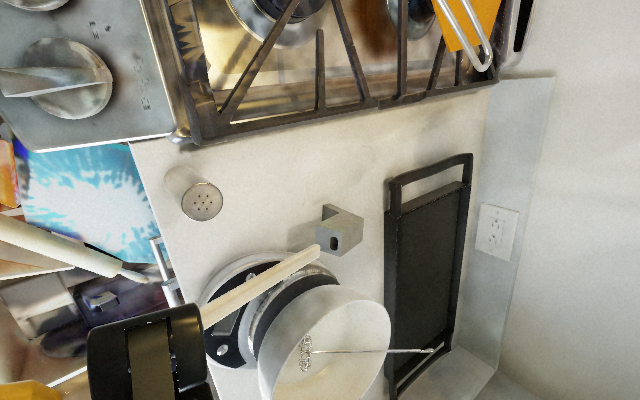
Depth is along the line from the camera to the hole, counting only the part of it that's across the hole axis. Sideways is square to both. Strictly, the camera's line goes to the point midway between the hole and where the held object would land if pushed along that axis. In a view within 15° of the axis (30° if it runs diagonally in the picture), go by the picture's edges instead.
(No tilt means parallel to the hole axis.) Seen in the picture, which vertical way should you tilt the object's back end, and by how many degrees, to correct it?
Down, 2°

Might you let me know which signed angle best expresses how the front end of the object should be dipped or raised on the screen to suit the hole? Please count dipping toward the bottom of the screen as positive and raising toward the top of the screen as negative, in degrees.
-2°

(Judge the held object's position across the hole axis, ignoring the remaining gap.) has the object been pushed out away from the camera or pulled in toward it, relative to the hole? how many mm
pushed out away from the camera, 6 mm

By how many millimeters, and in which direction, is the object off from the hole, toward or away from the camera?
6 mm away from the camera

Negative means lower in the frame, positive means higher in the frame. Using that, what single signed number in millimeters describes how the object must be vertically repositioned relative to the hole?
-4 mm

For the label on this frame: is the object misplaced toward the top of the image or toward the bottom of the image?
Top

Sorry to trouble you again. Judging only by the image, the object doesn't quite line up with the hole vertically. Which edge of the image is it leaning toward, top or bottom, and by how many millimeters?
Top, 4 mm
